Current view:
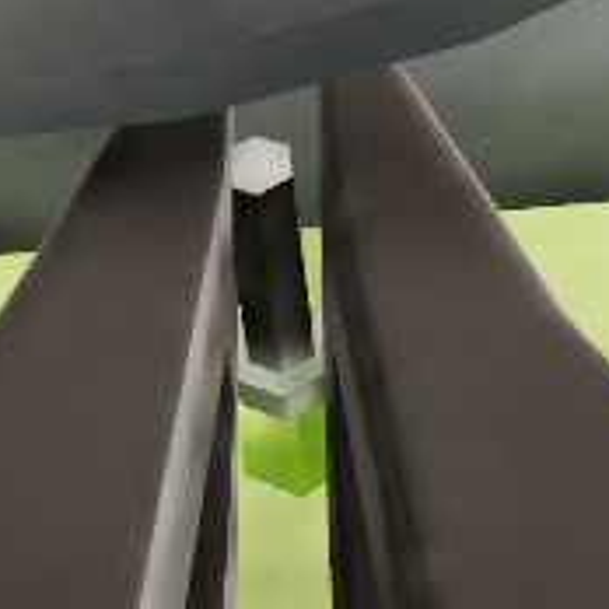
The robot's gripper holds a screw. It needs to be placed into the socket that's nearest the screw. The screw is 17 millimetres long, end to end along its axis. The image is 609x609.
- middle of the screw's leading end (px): (285, 380)
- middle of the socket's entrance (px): (297, 442)
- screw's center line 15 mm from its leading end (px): (258, 186)
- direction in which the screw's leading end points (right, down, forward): [0.11, 0.79, 0.60]
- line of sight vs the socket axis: 35°
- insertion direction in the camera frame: [0.09, 0.79, 0.61]
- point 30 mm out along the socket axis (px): (256, 68)
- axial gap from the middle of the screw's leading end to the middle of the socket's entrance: 9.8 mm
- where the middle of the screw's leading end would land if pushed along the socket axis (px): (297, 489)
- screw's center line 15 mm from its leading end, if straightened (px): (264, 189)

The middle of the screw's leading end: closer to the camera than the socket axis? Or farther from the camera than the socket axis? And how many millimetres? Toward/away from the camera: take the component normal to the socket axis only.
closer, 3.0 mm
